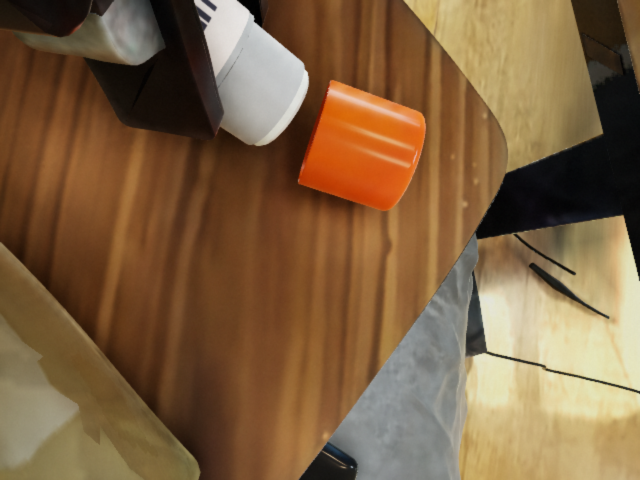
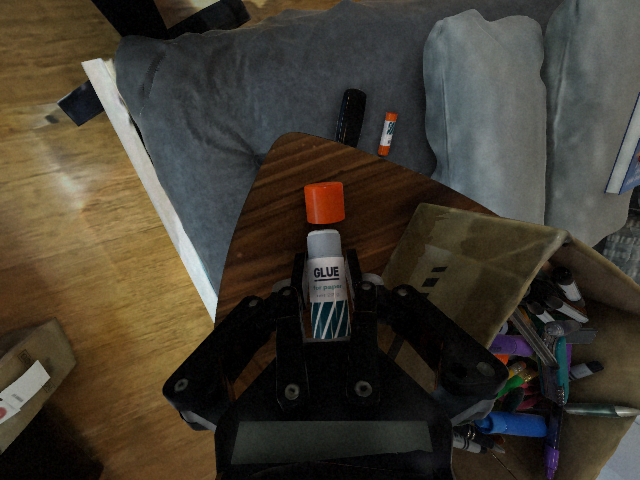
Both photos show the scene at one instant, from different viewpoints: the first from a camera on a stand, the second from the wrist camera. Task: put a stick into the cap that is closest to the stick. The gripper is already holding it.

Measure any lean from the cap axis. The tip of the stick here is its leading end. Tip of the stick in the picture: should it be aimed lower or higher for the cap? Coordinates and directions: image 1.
higher
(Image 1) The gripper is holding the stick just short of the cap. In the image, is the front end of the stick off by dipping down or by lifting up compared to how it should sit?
down
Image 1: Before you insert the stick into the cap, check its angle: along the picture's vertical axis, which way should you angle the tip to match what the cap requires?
Up
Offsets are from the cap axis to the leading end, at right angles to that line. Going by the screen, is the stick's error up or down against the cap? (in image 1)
The error is up on the screen.
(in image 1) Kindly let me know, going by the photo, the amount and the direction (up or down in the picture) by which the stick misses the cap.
Up, 3 mm
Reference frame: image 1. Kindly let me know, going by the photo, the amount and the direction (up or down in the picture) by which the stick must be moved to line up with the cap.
Down, 3 mm
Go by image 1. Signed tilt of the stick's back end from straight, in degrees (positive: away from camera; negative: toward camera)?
-21.1°
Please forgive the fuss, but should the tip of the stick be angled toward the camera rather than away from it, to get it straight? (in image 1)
Yes
